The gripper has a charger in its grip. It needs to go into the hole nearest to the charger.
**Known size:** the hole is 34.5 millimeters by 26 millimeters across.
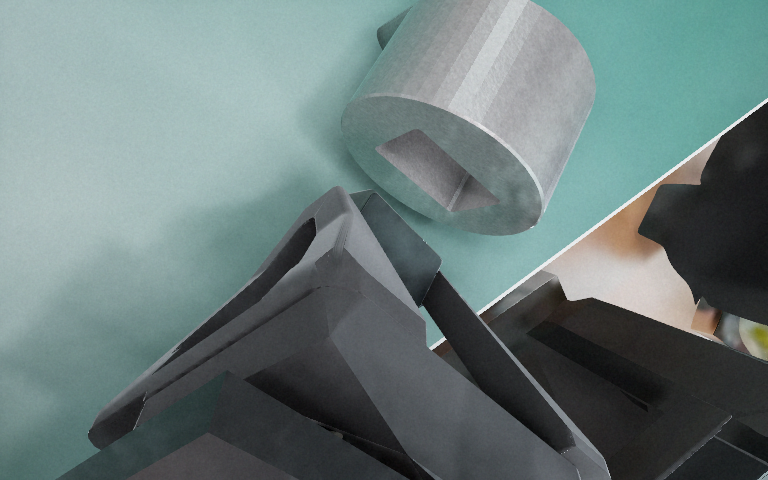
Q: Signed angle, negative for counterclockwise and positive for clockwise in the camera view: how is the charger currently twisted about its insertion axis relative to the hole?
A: 8°
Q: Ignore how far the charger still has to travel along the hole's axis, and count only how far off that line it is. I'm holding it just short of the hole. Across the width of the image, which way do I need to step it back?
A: To the right.
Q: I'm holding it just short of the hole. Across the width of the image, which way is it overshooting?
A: To the left.
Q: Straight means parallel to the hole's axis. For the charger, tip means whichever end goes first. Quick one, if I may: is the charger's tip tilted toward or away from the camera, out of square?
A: Away
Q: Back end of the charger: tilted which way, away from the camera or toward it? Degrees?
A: Toward the camera, 6°
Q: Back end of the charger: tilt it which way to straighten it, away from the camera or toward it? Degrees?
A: Away from the camera, 6°
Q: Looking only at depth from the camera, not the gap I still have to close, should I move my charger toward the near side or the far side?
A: Toward the near side.
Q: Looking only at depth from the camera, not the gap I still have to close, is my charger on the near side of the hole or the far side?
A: It's on the far side.
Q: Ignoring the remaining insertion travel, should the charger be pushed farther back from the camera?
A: No.
